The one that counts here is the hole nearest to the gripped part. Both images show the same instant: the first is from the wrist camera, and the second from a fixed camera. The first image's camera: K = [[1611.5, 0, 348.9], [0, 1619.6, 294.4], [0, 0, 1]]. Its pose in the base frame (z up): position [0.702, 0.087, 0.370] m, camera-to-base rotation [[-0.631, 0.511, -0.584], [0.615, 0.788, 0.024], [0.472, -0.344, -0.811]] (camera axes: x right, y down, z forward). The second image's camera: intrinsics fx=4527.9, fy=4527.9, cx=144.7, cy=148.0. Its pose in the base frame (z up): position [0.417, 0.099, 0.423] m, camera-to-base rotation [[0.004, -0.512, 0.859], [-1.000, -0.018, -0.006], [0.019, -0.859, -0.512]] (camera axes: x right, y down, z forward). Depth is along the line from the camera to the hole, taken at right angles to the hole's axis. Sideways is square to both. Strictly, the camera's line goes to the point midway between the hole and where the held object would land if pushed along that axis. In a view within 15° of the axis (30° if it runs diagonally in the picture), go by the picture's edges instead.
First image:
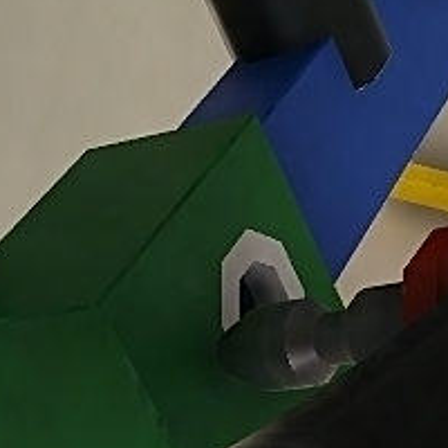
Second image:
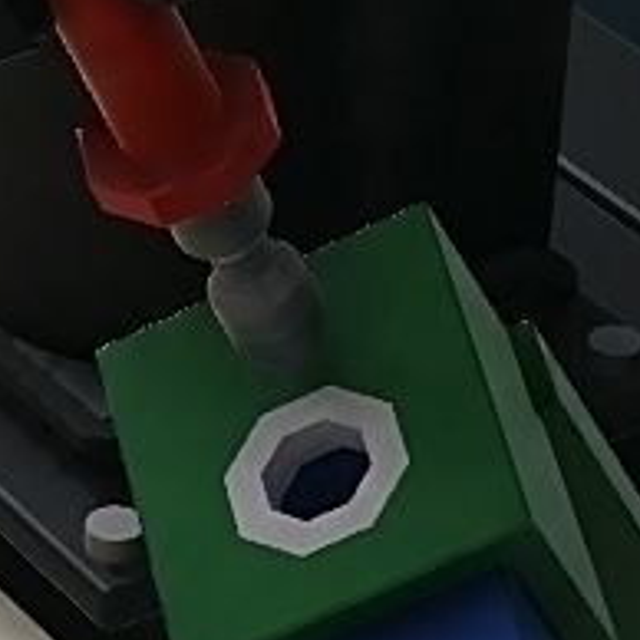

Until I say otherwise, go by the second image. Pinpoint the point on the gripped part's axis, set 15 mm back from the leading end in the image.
(209, 193)
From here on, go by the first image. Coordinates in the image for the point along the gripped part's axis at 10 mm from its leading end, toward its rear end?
(343, 337)
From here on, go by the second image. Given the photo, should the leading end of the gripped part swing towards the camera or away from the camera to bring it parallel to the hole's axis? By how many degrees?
4° away
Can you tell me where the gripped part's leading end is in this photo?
(297, 357)
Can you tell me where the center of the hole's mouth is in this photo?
(316, 470)
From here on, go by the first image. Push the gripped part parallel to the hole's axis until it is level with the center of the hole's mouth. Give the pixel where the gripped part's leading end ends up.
(215, 355)
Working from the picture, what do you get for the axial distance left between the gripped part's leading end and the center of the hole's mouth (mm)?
1.2
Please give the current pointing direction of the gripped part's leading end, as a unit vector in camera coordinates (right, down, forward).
[-0.80, 0.13, 0.59]
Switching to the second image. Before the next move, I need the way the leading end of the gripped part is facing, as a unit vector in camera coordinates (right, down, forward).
[0.36, 0.66, 0.66]
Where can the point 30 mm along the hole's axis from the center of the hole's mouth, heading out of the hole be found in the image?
(106, 179)
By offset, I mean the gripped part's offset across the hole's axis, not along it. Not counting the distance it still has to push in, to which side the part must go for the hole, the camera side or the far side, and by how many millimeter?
To the camera side, 7.0 mm.
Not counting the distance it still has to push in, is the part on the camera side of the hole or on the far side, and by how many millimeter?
On the far side, 7.0 mm.
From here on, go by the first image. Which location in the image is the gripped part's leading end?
(229, 353)
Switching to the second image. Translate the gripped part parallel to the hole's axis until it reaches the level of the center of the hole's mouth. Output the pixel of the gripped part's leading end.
(304, 368)
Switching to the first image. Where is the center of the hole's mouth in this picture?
(263, 307)
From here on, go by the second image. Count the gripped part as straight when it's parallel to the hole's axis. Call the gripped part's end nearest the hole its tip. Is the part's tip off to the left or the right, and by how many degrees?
The left, 5°
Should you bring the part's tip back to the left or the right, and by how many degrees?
The right, 5°
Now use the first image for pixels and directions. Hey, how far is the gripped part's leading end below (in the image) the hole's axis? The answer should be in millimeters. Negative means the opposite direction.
3.0
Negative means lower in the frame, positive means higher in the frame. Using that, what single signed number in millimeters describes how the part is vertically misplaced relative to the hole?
-3.0 mm
